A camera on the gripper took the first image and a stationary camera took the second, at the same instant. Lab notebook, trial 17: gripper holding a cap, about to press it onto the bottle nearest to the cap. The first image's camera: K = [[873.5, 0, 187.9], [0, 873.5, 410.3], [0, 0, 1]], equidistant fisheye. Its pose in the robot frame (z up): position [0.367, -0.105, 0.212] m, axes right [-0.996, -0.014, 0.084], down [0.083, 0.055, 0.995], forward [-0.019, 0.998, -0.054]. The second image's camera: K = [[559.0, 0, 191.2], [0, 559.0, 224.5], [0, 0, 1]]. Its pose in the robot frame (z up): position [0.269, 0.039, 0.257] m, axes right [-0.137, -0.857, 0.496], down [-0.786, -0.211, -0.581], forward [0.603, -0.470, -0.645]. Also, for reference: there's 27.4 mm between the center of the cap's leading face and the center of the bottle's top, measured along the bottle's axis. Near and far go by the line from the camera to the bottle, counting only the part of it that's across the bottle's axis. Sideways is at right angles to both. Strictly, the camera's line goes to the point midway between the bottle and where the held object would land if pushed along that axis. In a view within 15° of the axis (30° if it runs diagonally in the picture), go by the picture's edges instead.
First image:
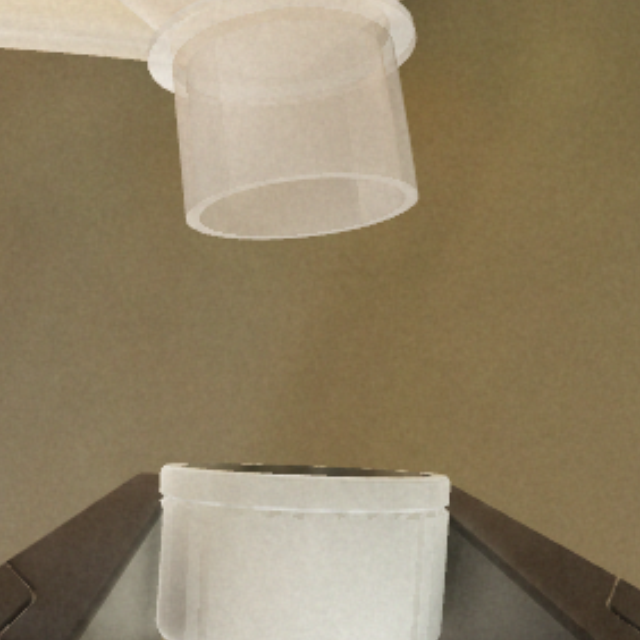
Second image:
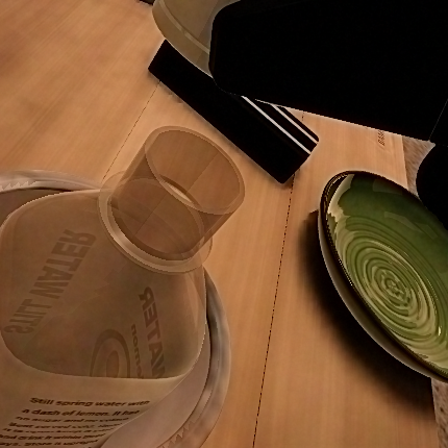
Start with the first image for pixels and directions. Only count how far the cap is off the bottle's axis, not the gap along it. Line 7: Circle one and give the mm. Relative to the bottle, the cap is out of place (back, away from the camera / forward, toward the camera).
Back, away from the camera, 8 mm

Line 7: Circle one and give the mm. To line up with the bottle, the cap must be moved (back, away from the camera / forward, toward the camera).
Forward, toward the camera, 8 mm

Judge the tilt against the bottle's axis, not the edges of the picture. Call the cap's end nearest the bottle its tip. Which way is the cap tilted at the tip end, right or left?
Right

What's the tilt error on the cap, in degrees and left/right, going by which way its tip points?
7° right
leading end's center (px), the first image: x=305, y=470
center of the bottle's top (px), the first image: x=302, y=210
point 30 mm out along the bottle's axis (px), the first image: x=330, y=494
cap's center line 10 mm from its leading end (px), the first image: x=301, y=558
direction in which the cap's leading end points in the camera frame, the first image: [0.04, -1.00, 0.03]
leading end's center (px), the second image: x=233, y=51
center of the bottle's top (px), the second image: x=197, y=167
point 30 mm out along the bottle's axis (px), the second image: x=280, y=60
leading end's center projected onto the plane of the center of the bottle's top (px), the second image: x=162, y=153
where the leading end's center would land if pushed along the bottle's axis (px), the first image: x=282, y=231
